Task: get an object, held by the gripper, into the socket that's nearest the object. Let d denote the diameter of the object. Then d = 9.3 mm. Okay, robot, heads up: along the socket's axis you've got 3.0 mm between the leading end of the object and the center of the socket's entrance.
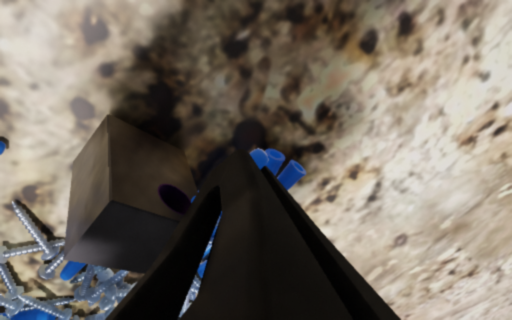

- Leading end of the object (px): (202, 208)
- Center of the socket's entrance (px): (176, 198)
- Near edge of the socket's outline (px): (168, 206)
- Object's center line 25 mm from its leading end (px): (257, 159)
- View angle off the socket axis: 60 degrees
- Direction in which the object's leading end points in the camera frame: [-0.71, 0.63, 0.30]
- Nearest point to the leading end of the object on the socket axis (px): (181, 192)
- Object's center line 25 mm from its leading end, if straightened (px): (252, 153)
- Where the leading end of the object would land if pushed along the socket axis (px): (196, 214)
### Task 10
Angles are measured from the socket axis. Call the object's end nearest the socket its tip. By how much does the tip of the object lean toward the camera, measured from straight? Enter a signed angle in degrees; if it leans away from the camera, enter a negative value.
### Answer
-3°
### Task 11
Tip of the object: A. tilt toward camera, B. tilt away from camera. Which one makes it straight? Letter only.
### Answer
A
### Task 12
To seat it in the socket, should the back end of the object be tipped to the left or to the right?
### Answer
left
